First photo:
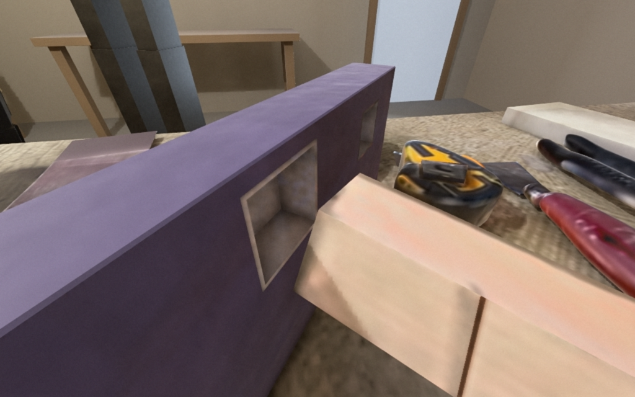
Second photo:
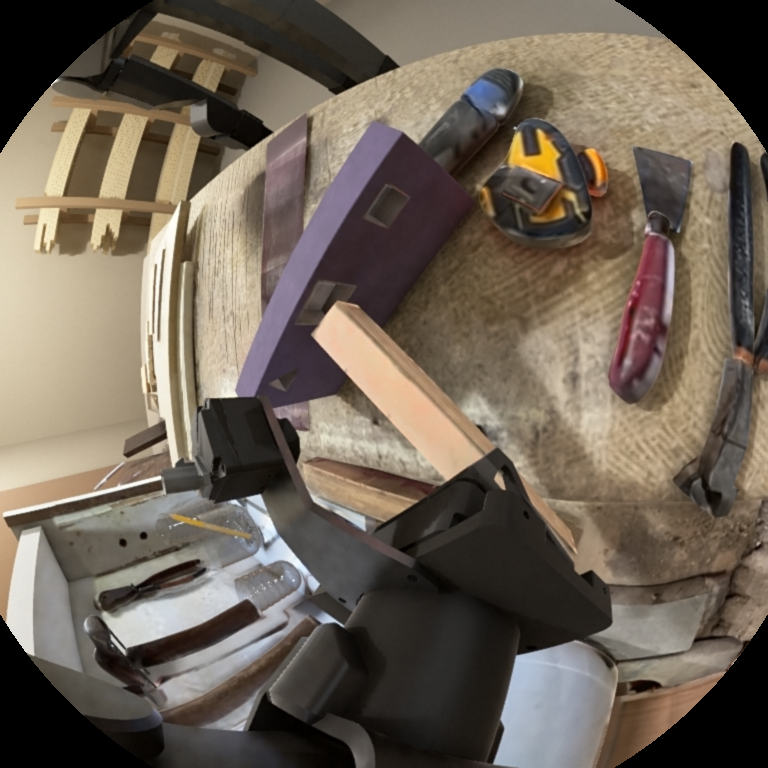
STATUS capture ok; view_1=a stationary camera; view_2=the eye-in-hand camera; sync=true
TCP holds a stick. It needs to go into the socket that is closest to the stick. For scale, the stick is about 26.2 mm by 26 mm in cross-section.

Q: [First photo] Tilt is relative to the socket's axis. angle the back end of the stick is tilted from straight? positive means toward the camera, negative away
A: -6°

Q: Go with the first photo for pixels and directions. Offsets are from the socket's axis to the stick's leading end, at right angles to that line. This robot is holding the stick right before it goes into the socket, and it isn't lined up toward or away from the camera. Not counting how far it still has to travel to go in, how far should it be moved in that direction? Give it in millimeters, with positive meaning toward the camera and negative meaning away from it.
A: -1.7 mm

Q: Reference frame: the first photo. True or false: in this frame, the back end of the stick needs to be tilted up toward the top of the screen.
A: True

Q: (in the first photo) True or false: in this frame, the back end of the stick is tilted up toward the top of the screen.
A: False

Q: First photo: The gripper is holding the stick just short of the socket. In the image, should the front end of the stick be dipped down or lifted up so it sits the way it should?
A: down
